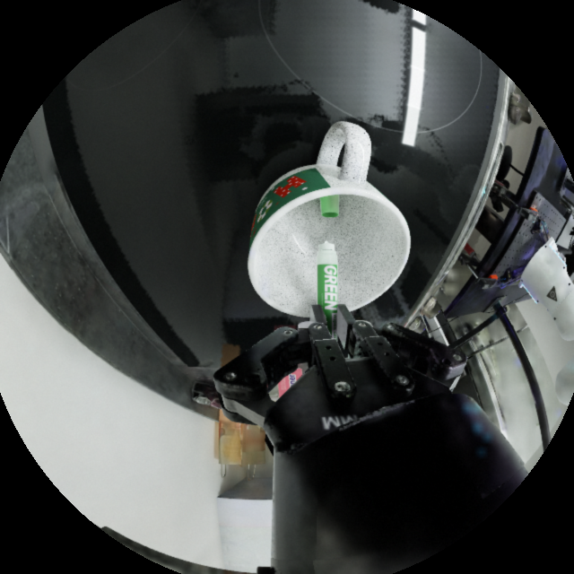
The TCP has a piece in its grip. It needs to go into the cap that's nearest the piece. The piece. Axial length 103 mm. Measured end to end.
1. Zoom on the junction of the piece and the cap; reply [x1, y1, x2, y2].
[240, 160, 380, 300]
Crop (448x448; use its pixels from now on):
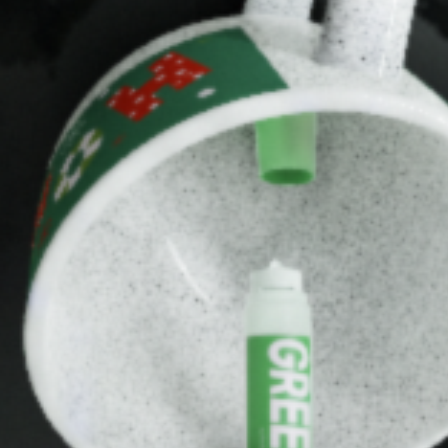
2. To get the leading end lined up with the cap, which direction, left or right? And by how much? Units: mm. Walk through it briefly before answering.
Leading end at [275, 260], cap at [287, 176]
Gap along the axis ≈ 24.9 mm
Pushed straight in, it lands at [274, 172]
Its miss has a component of 13.2 px left
Scale that way ≈ 3.62 px/mm
Offset = 13.2 / 3.62 = 3.6 mm
So: right, 3.6 mm
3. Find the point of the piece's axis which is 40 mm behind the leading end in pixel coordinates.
[278, 411]
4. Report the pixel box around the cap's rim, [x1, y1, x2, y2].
[261, 168, 313, 184]
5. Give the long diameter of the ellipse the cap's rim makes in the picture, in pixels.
52 px
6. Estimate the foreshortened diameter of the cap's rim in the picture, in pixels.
17 px
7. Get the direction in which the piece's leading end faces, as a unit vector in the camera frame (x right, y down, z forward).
[0.00, -1.00, 0.02]
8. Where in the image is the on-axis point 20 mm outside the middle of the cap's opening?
[288, 245]
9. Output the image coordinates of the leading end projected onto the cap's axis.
[289, 263]
